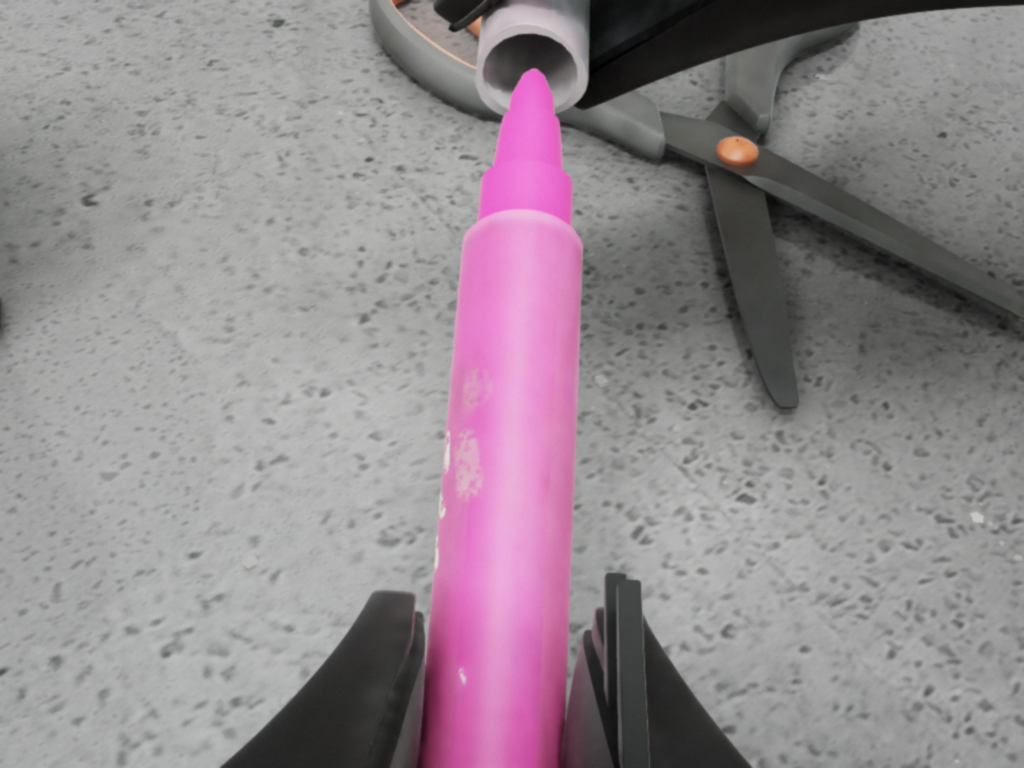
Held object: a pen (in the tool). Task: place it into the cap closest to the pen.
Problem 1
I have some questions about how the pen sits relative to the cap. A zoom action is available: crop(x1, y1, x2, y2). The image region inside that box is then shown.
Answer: crop(390, 0, 670, 280)
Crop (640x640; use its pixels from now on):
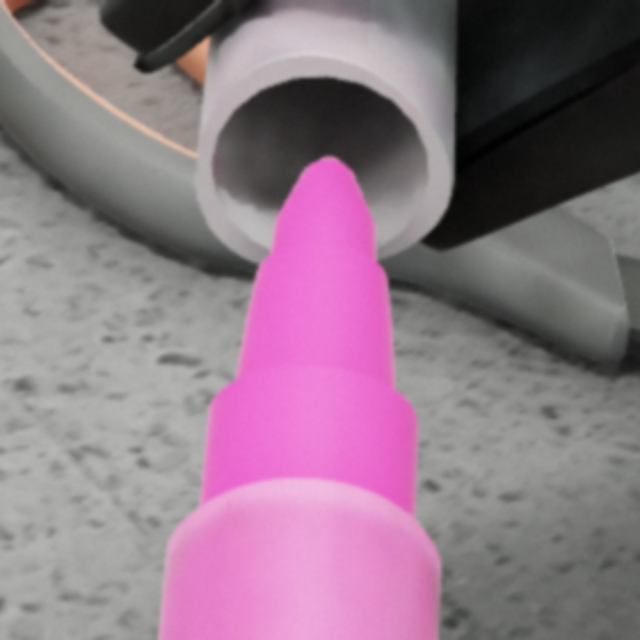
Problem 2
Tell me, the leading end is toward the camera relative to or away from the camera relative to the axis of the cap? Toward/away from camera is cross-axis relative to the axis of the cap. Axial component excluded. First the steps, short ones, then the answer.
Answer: Leading end at (329, 162), cap at (320, 171)
Gap along the axis ≈ 0.5 mm
Pushed straight in, it lands at (329, 158)
Its miss has a component of 13.7 px toward the camera
Scale that way ≈ 14.76 px/mm
Offset = 13.7 / 14.76 = 0.9 mm
Answer: toward
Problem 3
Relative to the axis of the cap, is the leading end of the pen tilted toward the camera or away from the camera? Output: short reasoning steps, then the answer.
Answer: Leading end at (329, 162)
20 mm back along its center line: (310, 467)
If it were straight, that would be at (315, 386)
The difference has a component of 94.2 px away from the camera
At about 14.48 px/mm, that's 94.2 / 14.48 = 6.5 mm
Its rear end leans asin(6.5 / 20) = 19° that way, so its leading end points toward the camera
Answer: toward
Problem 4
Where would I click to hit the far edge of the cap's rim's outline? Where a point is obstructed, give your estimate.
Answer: (314, 261)
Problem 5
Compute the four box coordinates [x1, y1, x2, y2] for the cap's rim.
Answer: [212, 75, 427, 260]
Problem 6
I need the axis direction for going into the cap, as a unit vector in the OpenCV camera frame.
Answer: [0.05, -0.76, 0.65]
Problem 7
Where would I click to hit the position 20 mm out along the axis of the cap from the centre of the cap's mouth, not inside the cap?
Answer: (306, 394)
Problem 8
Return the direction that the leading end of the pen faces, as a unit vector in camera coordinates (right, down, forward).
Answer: [0.06, -0.93, 0.37]
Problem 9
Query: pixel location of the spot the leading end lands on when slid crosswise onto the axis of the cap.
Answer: (319, 176)
